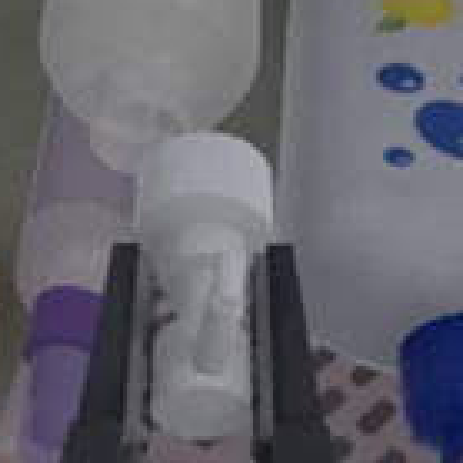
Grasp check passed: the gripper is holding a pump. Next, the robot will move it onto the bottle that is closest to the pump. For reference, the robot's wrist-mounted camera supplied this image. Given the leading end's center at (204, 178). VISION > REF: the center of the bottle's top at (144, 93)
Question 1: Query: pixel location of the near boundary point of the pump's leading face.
(210, 128)
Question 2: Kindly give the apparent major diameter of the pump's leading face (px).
134 px
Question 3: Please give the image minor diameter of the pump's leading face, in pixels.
96 px
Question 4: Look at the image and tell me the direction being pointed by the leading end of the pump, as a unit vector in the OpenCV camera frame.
[0.02, -0.74, 0.67]
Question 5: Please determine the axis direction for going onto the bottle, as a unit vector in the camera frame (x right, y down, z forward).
[0.06, -0.77, 0.64]
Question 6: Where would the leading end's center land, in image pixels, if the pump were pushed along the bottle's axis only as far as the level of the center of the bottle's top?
(208, 104)
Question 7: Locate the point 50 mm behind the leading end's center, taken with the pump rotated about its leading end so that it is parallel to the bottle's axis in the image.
(192, 411)
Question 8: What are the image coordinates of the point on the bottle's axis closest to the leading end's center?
(136, 167)
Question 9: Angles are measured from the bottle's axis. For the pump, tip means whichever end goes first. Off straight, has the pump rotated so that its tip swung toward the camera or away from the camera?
Away from the camera
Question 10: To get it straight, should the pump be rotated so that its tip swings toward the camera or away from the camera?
Toward the camera
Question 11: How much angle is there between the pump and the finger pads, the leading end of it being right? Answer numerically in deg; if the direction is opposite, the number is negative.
-1
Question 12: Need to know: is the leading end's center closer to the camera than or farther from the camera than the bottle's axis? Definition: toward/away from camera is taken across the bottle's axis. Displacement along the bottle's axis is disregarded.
farther
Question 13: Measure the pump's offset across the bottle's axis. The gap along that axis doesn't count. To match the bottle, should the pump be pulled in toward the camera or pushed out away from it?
Pulled in
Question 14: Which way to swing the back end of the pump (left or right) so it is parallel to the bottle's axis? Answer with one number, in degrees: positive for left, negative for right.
2
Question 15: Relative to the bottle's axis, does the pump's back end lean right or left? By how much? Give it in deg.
right, 2°
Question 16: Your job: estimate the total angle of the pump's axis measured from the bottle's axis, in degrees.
3°
